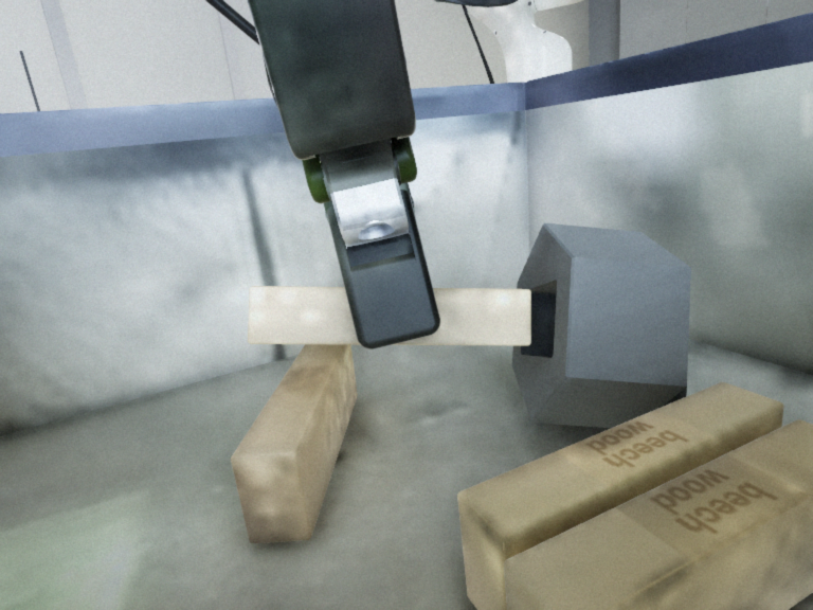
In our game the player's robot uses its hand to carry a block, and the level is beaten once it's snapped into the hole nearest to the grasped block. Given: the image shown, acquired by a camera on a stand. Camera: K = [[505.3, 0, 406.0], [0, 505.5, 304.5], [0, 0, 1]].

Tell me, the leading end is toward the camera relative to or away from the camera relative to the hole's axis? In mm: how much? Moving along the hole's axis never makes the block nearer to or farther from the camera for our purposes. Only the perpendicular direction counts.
toward, 0.3 mm

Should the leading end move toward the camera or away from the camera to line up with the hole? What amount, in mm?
away, 0.3 mm

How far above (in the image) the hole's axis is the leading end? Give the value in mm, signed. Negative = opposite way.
+0.4

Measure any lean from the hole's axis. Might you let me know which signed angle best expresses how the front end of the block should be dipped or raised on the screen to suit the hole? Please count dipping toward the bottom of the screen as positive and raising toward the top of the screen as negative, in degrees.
+4°

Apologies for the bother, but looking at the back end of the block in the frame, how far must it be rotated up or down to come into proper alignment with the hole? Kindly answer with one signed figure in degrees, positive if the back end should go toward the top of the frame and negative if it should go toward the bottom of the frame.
+4°
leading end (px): x=519, y=318
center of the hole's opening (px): x=537, y=321
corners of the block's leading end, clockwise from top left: x=508, y=294, x=532, y=288, x=531, y=345, x=508, y=342
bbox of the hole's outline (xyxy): [520, 279, 557, 358]
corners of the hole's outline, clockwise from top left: x=524, y=291, x=557, y=279, x=552, y=358, x=520, y=355
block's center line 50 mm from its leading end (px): x=345, y=314
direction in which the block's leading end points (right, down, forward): [1.00, 0.02, 0.04]
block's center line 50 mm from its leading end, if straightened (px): x=346, y=303
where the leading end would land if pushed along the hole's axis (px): x=537, y=319
